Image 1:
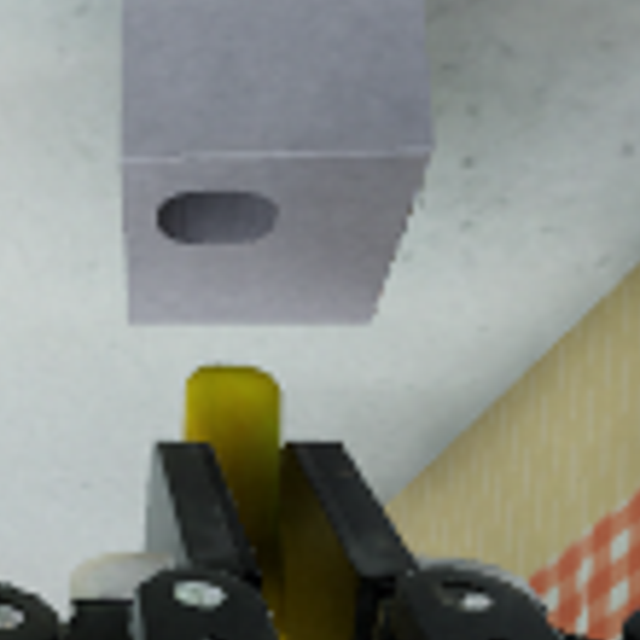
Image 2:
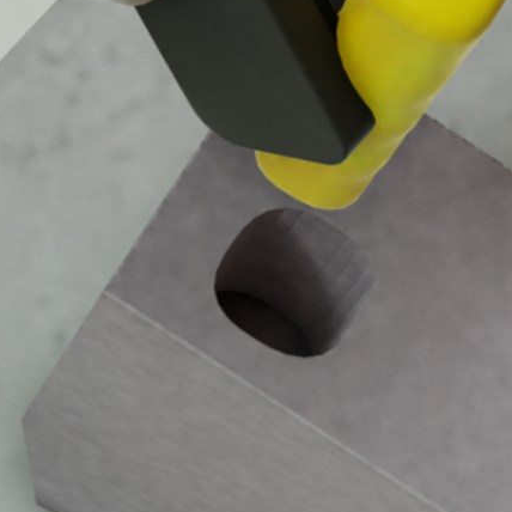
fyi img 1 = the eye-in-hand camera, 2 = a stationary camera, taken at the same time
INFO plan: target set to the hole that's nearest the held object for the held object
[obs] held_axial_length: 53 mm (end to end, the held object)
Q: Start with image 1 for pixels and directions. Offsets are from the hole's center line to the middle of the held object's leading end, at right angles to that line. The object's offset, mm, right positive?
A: 2 mm
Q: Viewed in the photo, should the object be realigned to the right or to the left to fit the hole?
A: Left
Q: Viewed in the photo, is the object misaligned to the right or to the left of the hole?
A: Right
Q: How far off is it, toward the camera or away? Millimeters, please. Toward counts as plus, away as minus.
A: +6 mm
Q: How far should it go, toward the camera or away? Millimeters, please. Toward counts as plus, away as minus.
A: -6 mm
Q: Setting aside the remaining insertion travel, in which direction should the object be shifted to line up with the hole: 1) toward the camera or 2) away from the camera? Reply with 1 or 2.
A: 2
